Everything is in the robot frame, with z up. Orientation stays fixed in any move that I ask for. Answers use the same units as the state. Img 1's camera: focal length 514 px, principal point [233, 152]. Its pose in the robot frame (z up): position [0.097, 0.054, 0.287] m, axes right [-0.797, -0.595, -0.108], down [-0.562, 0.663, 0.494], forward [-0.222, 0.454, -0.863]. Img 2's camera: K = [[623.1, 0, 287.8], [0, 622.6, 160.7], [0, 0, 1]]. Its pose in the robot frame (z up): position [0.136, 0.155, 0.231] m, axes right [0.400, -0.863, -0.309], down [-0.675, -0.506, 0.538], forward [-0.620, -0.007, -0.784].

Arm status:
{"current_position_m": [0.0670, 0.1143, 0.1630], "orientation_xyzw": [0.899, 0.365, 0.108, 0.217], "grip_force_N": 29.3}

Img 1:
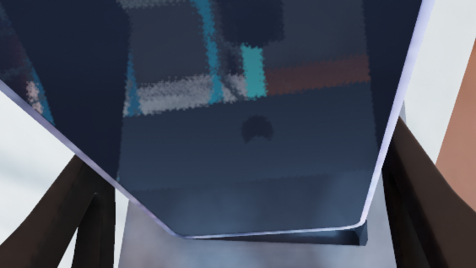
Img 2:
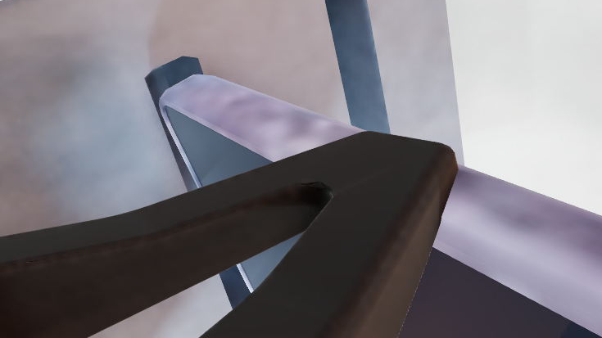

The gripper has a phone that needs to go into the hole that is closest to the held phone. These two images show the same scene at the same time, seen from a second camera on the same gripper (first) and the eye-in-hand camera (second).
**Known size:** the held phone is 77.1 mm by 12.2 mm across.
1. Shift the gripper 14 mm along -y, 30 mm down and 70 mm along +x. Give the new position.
[0.1370, 0.1003, 0.1330]
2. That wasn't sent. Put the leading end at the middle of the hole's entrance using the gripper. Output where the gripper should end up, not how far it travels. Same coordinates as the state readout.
[0.0601, 0.1197, 0.1549]
